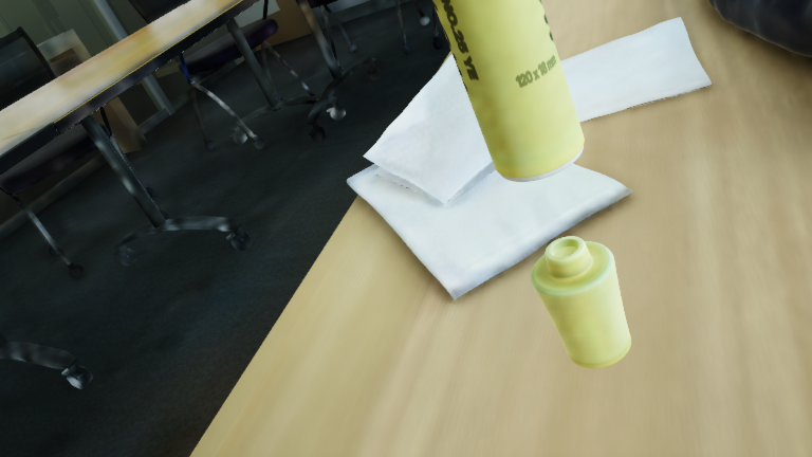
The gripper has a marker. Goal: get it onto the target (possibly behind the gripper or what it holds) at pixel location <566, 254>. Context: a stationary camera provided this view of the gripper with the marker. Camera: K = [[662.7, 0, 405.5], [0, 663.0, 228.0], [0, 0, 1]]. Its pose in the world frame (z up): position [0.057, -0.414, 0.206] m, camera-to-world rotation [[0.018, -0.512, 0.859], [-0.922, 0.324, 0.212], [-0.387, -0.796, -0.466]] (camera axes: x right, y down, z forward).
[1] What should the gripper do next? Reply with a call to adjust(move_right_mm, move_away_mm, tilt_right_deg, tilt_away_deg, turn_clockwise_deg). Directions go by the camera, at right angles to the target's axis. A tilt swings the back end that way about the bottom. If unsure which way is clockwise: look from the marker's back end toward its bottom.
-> adjust(-1.5, 0.9, 0, 2, 0)
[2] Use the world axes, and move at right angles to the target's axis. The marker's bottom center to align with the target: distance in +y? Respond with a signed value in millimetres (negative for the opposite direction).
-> +1.5
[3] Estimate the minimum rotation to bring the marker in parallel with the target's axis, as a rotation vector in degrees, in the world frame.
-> [0, 2, 0]
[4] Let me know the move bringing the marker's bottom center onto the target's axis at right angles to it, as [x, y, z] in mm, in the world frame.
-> [0.9, 1.5, 0.0]
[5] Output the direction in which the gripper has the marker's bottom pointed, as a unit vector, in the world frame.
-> [0.03, 0.00, -1.00]
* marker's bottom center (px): (540, 157)
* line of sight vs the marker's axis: 62°
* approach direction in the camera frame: [0.39, 0.80, 0.47]
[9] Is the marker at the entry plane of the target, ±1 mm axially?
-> no
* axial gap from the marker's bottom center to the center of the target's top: 24.8 mm
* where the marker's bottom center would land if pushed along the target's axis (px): (573, 254)
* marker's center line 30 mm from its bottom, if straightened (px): (491, 16)
